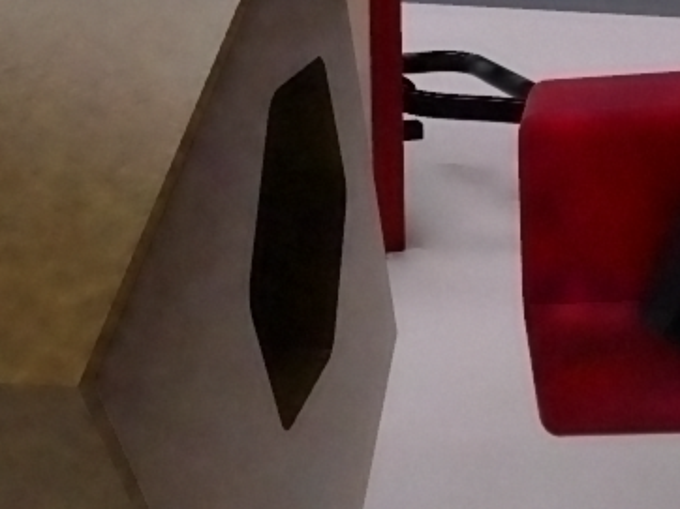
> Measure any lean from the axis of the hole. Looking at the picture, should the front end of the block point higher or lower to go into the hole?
higher
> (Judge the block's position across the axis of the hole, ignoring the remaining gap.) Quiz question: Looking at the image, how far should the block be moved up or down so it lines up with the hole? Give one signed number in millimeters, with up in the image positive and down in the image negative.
+0.8 mm
